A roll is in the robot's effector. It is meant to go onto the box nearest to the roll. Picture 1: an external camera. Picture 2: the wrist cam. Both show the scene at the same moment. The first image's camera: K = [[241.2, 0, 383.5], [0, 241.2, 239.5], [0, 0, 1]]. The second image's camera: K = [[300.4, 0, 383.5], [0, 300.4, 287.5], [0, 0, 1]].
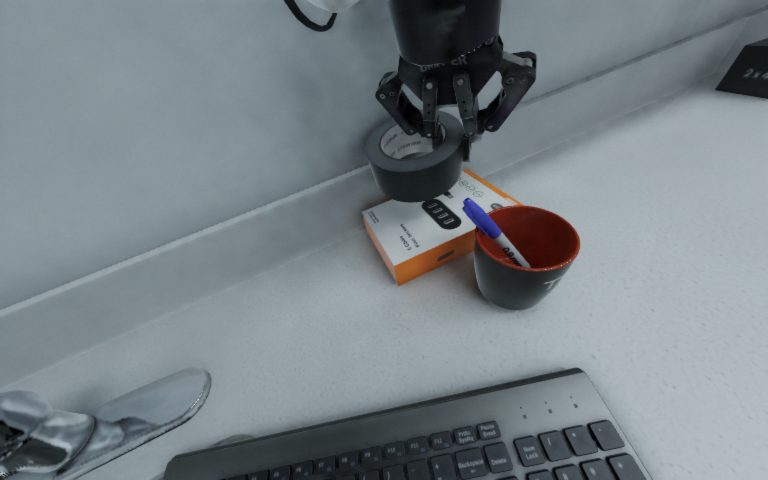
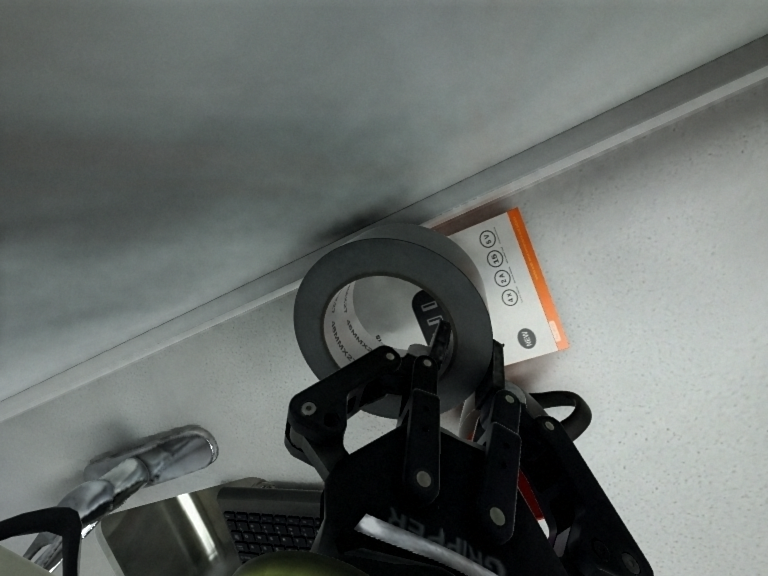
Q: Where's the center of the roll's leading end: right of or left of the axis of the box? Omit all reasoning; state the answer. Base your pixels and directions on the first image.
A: Left

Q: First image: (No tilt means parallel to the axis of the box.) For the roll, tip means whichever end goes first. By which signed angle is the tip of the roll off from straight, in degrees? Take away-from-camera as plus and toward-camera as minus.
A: +11.2°

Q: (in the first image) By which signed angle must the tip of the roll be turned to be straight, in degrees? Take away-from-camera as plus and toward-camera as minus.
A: -11.2°

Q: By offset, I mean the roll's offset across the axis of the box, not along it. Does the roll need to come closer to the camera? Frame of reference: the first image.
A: Yes.

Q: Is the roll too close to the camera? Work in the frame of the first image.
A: No.

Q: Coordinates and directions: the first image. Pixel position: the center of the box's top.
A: [436, 209]

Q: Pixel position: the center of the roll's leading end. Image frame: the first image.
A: [417, 170]

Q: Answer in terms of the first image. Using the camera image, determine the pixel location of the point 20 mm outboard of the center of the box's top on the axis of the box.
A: [435, 197]

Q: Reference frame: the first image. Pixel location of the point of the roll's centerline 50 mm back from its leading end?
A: [412, 137]

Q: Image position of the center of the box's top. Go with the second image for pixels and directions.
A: [433, 316]

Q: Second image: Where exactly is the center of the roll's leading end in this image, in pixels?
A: [402, 304]

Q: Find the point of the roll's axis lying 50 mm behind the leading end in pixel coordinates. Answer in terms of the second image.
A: [385, 338]

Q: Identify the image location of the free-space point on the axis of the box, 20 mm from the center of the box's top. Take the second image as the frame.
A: [432, 322]

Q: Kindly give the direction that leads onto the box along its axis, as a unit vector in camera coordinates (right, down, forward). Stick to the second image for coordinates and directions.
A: [0.21, -0.16, 0.96]

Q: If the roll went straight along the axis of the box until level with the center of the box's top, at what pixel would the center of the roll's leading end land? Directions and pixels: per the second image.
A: [411, 291]

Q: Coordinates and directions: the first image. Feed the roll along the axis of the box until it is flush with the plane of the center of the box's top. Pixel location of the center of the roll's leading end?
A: [420, 202]

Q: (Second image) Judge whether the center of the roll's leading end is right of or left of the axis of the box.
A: Left

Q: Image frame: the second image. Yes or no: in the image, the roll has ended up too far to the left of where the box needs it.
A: Yes
